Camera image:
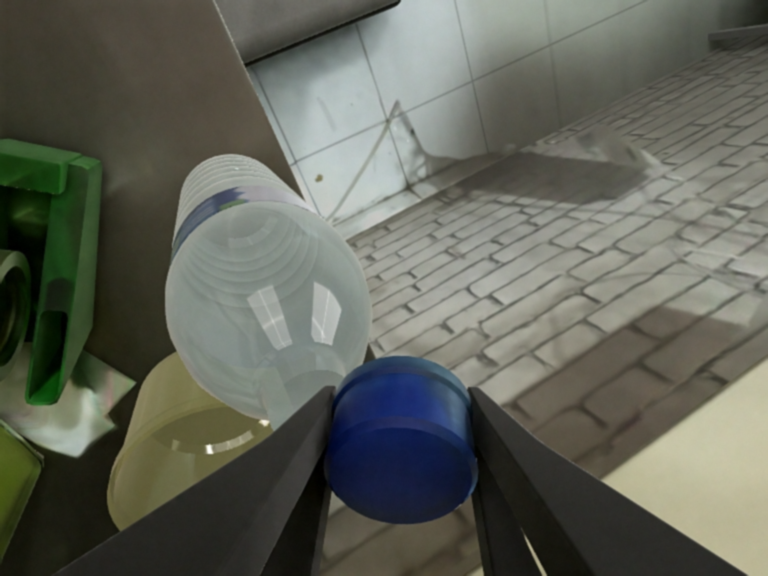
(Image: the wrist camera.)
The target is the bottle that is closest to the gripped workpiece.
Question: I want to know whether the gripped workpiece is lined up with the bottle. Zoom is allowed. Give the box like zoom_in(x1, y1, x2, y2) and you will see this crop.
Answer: zoom_in(200, 210, 520, 530)
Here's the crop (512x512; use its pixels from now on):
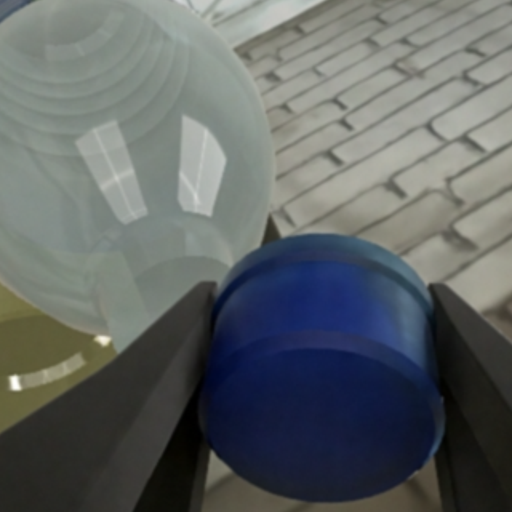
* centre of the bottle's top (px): (180,316)
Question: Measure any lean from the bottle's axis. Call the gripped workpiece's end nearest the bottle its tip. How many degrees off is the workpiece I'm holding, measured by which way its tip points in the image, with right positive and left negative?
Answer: 25°
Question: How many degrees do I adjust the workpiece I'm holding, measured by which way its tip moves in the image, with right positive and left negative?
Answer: -25°
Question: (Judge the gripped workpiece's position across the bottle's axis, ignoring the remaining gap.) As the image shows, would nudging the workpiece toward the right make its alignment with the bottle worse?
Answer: Yes
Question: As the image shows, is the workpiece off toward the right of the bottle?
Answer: Yes
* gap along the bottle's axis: 24.0 mm
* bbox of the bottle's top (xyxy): [108, 255, 246, 372]
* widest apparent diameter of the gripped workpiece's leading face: 222 px
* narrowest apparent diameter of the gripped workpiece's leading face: 166 px
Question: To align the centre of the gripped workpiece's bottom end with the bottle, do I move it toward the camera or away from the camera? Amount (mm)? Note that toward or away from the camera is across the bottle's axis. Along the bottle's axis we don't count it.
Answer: away, 4.5 mm
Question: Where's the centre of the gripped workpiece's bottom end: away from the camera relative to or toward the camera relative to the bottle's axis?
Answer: toward
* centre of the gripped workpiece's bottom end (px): (323,323)
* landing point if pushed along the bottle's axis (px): (270,244)
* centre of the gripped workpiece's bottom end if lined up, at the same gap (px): (216,409)
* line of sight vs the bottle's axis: 40°
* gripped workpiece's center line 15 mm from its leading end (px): (320,400)
